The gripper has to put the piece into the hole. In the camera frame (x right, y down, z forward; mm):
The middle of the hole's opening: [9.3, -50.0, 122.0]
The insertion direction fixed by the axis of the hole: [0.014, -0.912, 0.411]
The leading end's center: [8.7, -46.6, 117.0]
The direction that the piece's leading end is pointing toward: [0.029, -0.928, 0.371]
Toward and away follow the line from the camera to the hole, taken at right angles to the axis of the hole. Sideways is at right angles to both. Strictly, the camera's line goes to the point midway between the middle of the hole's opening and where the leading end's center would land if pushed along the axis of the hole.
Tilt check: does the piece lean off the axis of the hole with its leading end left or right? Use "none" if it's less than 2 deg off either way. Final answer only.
none

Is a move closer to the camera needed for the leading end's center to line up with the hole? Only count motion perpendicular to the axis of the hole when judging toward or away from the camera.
No

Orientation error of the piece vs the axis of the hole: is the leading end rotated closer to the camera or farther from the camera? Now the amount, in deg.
Closer, 2 deg
